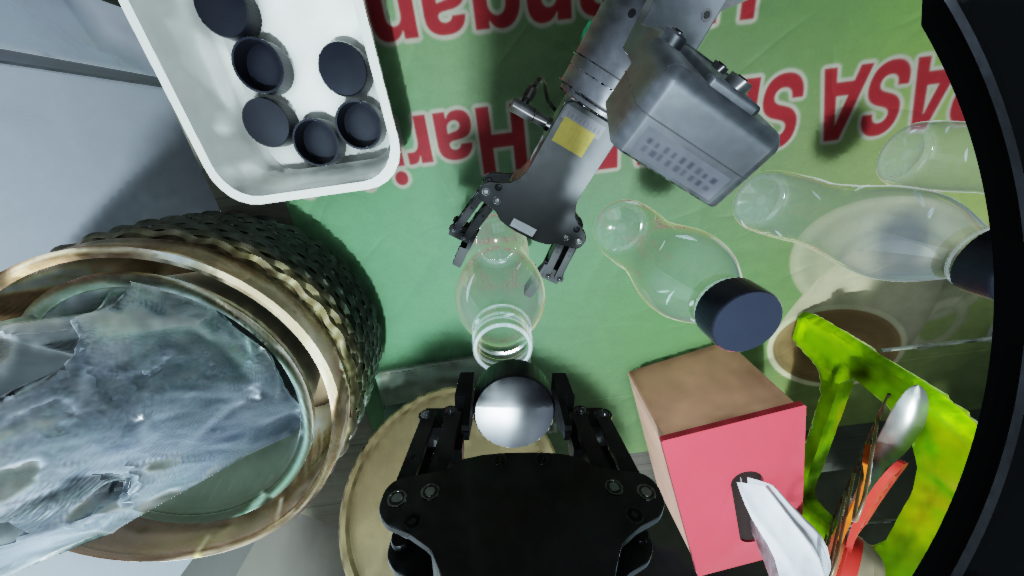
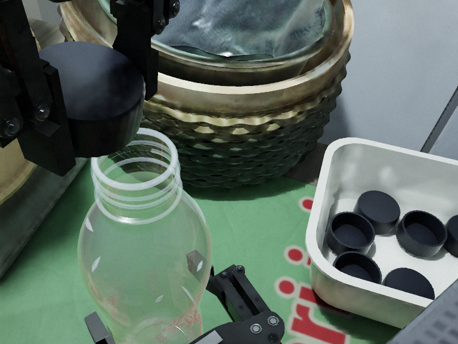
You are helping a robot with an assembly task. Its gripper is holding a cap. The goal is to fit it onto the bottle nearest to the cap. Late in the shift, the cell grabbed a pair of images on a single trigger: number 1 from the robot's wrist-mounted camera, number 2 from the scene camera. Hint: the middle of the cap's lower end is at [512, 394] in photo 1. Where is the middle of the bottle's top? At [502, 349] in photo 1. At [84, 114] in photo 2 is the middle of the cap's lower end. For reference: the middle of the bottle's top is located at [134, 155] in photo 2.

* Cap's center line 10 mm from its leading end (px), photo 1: [513, 404]
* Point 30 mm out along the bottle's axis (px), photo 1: [504, 386]
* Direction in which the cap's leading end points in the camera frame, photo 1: [-0.05, -0.21, 0.98]
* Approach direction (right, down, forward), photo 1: [-0.06, -0.42, 0.91]
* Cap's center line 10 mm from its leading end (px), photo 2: [85, 94]
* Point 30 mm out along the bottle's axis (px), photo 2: [127, 93]
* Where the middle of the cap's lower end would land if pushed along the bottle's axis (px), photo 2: [92, 147]
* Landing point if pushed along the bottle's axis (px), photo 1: [510, 374]

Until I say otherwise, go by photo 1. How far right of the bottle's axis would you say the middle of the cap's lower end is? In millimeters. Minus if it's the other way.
+3.6

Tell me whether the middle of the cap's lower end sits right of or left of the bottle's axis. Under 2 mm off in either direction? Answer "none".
Right

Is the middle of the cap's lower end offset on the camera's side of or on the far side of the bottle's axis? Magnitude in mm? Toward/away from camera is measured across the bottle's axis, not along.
17.1 mm to the far side

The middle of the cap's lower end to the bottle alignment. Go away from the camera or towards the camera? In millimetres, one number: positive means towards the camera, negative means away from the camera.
+17.1

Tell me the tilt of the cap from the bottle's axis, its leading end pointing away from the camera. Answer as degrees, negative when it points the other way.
+12
